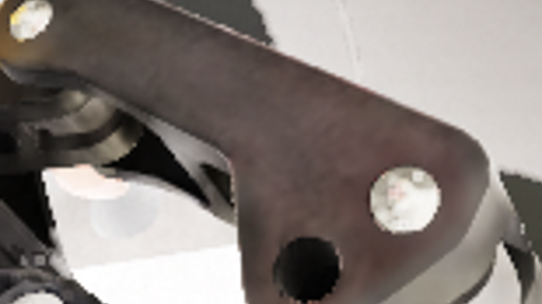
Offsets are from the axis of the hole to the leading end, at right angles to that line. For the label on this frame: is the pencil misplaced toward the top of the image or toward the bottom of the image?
Top

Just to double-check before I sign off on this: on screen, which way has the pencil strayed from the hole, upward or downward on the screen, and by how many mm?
Upward, 2.3 mm
